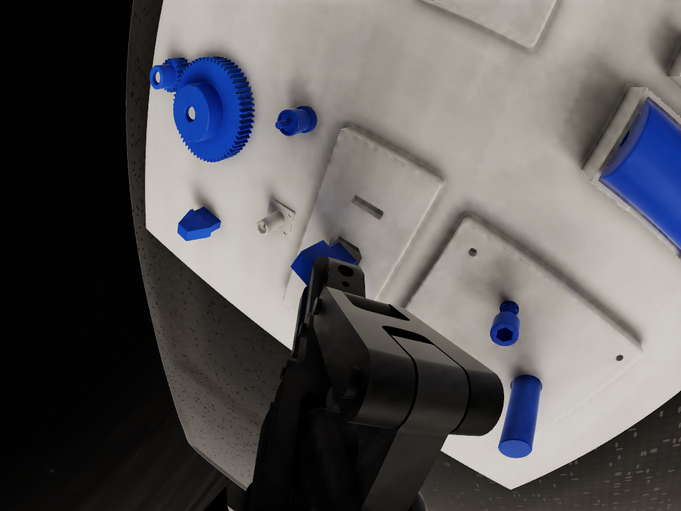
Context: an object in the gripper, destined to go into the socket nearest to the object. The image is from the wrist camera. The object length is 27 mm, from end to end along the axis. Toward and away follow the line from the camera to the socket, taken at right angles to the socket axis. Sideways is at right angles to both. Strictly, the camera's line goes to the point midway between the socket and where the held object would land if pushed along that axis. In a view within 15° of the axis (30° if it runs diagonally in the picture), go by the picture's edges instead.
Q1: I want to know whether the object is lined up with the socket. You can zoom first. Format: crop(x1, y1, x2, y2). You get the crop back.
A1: crop(290, 210, 390, 310)
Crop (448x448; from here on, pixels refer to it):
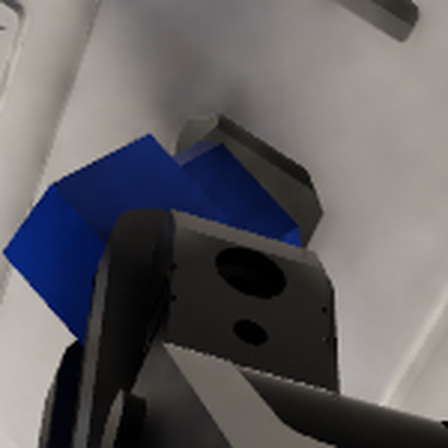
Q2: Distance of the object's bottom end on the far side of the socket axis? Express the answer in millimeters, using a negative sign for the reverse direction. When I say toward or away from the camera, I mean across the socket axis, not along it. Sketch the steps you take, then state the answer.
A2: Leading end at [242, 205], socket at [248, 177]
Gap along the axis ≈ 1.5 mm
Pushed straight in, it lands at [248, 199]
Its miss has a component of 14.5 px further from the camera
Scale that way ≈ 6.94 px/mm
Offset = 14.5 / 6.94 = 2.1 mm
Final answer: 2.1
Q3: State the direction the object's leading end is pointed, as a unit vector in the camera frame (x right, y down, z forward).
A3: [0.55, -0.34, 0.77]
